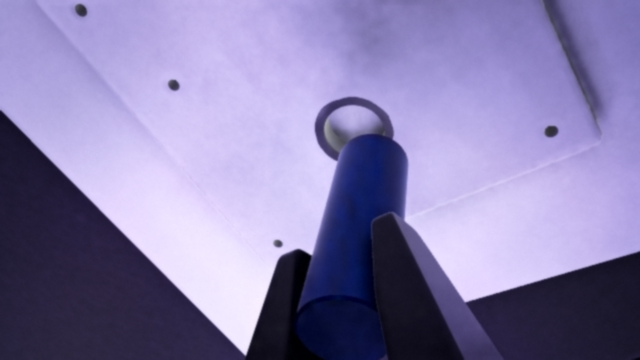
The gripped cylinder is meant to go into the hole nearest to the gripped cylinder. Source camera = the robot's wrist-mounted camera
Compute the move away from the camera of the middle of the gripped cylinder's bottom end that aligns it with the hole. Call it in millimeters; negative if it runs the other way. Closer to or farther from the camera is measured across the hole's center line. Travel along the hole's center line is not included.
+8

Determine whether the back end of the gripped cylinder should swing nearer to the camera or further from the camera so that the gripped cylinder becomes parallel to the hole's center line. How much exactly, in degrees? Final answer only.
Further, 0.5°

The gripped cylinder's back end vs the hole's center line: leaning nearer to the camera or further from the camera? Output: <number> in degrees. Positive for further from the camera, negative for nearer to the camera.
-0.5
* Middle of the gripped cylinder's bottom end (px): (373, 163)
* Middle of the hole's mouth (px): (354, 133)
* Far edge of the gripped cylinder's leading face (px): (366, 190)
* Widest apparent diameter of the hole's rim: 61 px
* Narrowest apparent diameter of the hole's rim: 53 px
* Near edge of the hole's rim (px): (359, 105)
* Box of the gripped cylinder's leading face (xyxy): [338, 132, 408, 191]
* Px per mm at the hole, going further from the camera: 3.1
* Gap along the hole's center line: 26 mm
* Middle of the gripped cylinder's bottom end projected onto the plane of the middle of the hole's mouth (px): (382, 111)
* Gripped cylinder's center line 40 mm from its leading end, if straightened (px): (350, 290)
